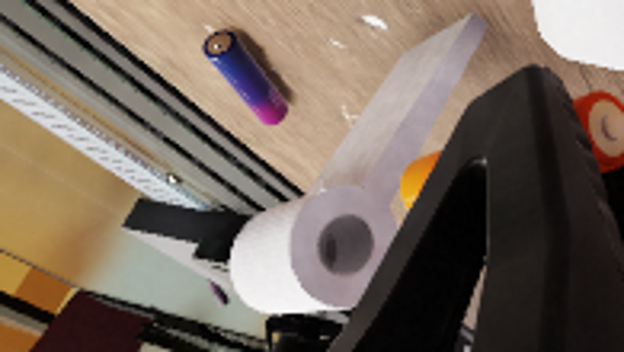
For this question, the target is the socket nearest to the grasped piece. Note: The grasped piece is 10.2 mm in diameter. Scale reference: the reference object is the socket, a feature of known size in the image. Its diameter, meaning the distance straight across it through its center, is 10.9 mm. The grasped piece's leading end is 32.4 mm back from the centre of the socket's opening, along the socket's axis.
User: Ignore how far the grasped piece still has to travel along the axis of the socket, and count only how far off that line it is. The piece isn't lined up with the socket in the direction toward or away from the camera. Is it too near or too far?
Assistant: Too far

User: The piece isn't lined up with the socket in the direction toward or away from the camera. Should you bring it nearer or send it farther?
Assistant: Nearer

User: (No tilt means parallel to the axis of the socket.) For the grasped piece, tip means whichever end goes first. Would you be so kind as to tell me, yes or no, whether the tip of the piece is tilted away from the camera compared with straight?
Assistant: No

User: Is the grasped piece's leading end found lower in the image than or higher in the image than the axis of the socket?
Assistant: higher
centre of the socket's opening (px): [347, 244]
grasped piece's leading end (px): [424, 189]
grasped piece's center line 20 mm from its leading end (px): [498, 164]
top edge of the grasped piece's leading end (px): [417, 158]
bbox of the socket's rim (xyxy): [319, 215, 373, 274]
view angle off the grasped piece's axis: 34.6 degrees
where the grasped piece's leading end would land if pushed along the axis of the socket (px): [347, 211]
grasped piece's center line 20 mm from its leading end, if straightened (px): [487, 170]
